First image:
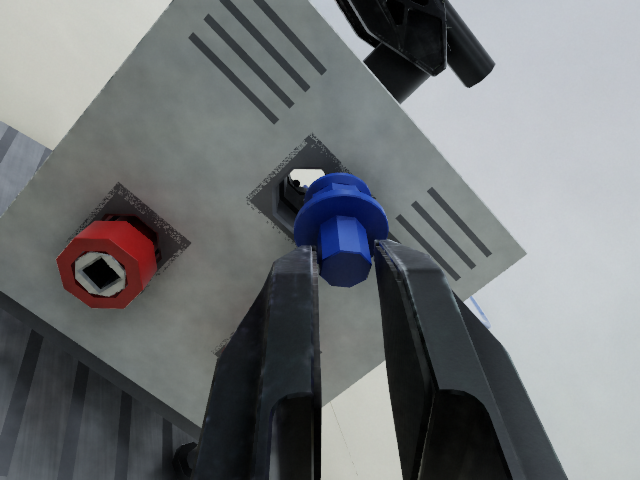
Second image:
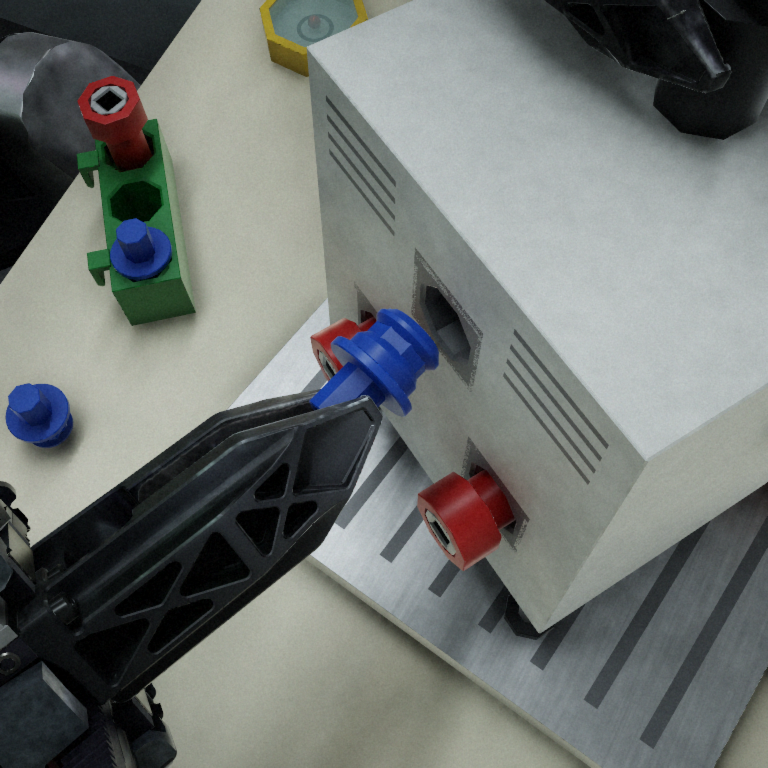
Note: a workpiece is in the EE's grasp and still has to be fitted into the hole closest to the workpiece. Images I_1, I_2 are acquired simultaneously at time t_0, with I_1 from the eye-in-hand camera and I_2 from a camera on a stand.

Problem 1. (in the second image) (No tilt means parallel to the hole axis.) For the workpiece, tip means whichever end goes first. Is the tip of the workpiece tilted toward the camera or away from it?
toward
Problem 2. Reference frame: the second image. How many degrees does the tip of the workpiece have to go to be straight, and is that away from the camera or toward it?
4°, away from the camera
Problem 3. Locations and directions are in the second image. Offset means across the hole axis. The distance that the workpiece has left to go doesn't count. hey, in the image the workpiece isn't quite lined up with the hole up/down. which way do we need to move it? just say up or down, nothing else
down
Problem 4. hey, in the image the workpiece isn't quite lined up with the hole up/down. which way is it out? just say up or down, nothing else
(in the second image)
up
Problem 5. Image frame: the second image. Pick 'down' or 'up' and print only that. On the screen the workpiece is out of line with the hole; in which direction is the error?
up
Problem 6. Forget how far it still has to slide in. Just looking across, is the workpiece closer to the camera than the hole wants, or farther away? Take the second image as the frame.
closer
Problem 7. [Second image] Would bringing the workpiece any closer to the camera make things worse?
Yes
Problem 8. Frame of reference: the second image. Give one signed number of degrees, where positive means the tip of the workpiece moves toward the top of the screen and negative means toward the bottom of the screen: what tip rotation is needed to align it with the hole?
-16
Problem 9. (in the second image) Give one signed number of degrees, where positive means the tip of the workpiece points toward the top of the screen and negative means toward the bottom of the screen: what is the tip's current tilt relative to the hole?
16
